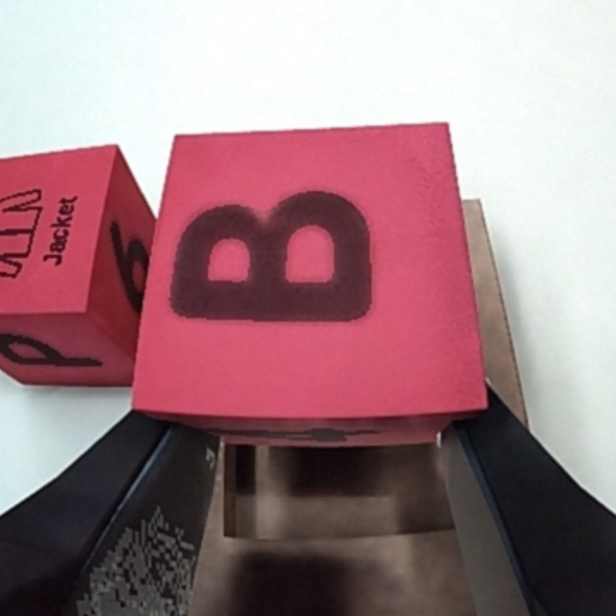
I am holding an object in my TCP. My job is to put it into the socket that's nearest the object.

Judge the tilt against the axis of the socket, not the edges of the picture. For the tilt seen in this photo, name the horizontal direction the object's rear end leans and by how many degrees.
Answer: Left, 2°
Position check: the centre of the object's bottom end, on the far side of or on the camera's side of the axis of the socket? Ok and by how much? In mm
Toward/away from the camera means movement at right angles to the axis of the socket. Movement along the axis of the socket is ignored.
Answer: Far side, 18 mm
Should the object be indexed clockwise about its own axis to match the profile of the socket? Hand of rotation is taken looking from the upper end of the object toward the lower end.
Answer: No
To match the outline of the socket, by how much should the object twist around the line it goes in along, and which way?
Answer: Anticlockwise, 2°.
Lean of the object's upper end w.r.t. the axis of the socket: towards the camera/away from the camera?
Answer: Towards
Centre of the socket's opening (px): (344, 422)
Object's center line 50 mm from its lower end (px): (303, 254)
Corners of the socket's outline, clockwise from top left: (230, 320), (449, 307), (481, 525), (223, 537)
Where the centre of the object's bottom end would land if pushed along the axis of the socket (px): (334, 350)
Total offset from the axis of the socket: 19 mm
